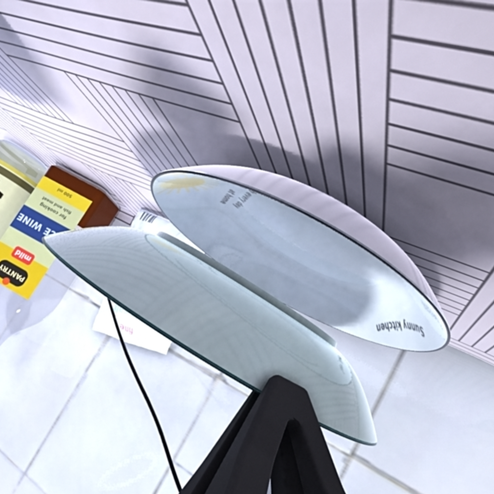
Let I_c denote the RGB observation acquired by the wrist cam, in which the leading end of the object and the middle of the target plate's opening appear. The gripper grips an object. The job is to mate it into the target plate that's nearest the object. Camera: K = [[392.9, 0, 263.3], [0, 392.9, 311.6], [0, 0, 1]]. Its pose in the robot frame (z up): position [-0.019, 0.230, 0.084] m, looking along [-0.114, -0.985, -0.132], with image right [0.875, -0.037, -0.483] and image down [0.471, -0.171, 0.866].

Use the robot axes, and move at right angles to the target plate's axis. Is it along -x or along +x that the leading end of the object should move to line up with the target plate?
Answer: +x
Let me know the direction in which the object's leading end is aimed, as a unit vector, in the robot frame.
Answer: [0.06, 0.10, -0.99]
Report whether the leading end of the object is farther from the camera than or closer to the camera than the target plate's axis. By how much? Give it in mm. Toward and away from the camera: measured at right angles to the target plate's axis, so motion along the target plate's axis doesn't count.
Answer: Hard to tell from this view: somewhere between 30.0 mm closer and 18.0 mm closer. I'd look again from closer, or from another side.
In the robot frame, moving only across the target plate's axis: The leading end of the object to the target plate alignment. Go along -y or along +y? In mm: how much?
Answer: Can't tell exactly from this view: probably between 34.0 mm -y and 23.0 mm -y. I'd look again from closer, or from another side.
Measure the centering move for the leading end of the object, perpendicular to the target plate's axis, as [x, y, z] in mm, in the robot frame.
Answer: [14.4, -25.6, 0.0]
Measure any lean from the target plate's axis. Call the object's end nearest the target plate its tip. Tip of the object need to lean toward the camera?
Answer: No
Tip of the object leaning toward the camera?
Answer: Yes
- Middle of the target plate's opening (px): [290, 276]
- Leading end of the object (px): [249, 289]
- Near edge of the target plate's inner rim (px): [328, 227]
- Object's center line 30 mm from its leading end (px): [220, 334]
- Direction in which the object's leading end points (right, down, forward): [0.53, -0.85, 0.02]
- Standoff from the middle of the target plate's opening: 24.3 mm
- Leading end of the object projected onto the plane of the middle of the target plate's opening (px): [269, 253]
